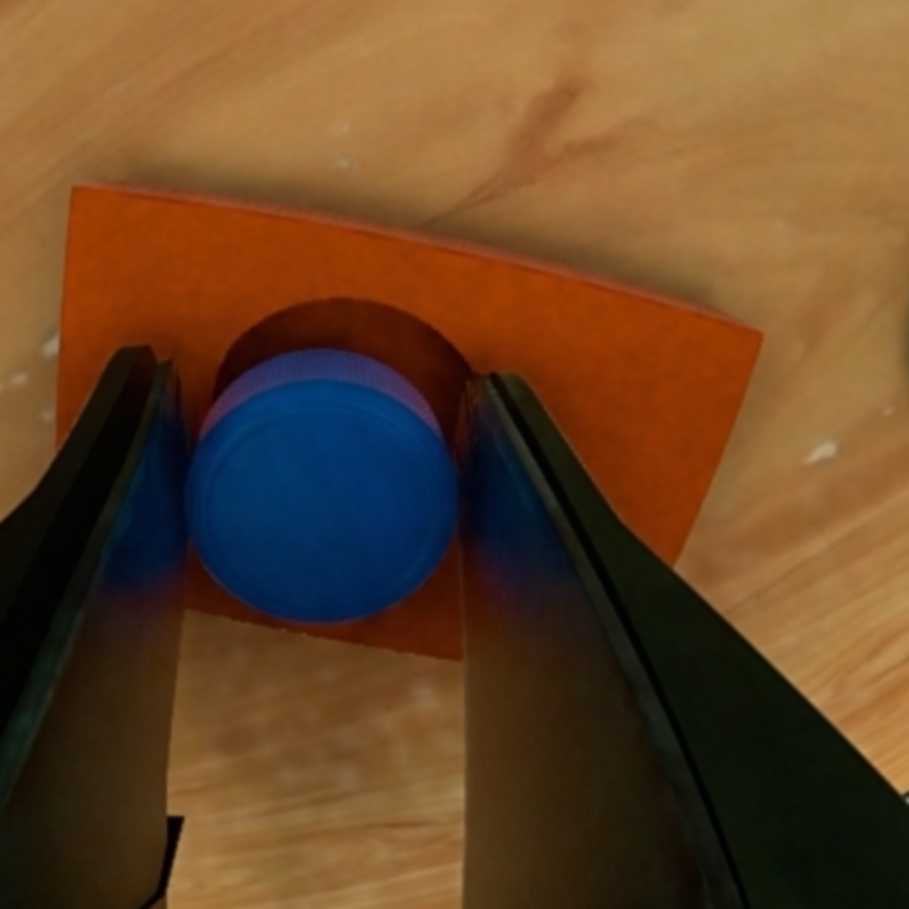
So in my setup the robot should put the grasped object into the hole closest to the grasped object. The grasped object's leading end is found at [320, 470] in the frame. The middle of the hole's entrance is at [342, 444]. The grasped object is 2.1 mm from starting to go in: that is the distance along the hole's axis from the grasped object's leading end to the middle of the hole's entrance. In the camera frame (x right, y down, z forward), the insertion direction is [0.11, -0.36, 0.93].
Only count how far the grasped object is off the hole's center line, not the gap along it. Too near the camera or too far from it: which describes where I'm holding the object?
Too far from it.

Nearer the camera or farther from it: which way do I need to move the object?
Nearer the camera.

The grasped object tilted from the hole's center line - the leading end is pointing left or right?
left

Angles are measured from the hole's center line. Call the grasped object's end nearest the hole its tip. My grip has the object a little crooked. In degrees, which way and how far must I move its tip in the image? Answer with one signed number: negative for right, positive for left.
-5°
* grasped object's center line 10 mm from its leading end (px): [321, 510]
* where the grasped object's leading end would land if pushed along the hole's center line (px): [322, 463]
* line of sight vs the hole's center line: 24°
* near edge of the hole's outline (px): [367, 299]

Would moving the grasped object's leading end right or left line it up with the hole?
right
